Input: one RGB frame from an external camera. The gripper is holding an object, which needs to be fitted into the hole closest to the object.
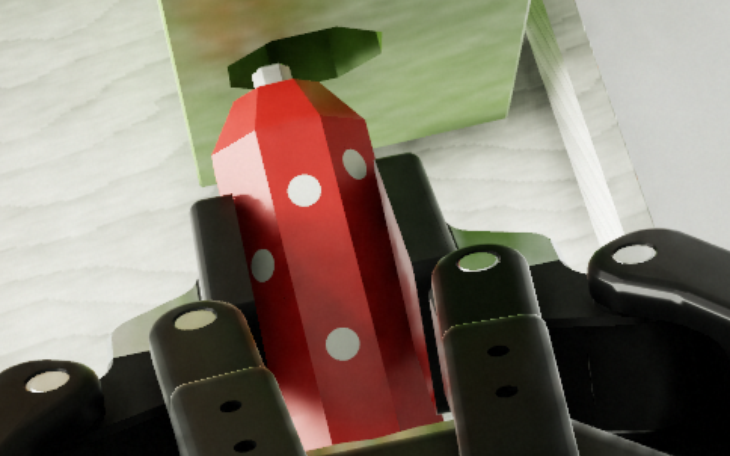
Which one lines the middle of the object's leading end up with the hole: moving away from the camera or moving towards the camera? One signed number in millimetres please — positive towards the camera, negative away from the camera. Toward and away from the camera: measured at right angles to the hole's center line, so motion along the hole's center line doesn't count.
-3

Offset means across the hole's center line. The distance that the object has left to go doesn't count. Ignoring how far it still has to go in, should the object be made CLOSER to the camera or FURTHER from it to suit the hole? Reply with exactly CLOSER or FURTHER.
FURTHER

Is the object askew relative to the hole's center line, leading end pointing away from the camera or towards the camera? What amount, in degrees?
Away, 1.4°

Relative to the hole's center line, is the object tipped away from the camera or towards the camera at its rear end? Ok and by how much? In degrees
Towards, 1.4°

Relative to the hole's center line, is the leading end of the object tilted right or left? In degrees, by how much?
Left, 0.5°
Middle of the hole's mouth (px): (305, 59)
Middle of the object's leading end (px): (270, 70)
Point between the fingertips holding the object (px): (313, 236)
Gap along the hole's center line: 1 mm
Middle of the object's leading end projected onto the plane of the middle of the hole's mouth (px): (267, 61)
